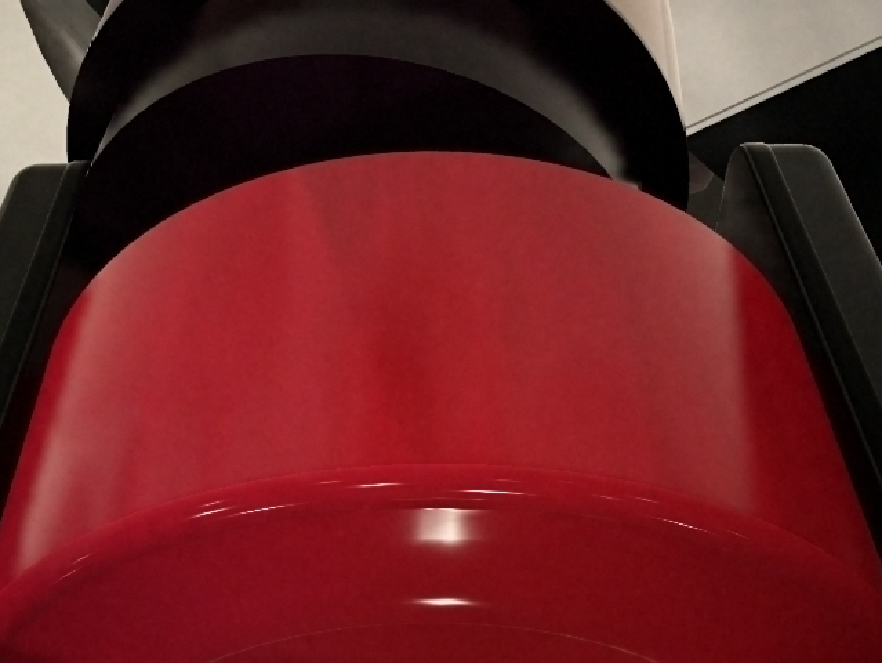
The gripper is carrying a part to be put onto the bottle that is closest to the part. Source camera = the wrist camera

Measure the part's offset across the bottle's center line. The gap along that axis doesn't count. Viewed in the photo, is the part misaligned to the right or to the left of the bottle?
Right
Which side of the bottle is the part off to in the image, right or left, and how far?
Right, 5.7 mm
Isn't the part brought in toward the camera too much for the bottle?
No
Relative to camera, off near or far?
Far
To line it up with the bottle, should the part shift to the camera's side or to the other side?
the camera's side
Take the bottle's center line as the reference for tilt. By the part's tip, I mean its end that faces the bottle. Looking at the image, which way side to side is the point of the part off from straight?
Left
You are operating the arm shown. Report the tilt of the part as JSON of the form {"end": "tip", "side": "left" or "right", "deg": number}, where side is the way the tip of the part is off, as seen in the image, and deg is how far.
{"end": "tip", "side": "left", "deg": 5}
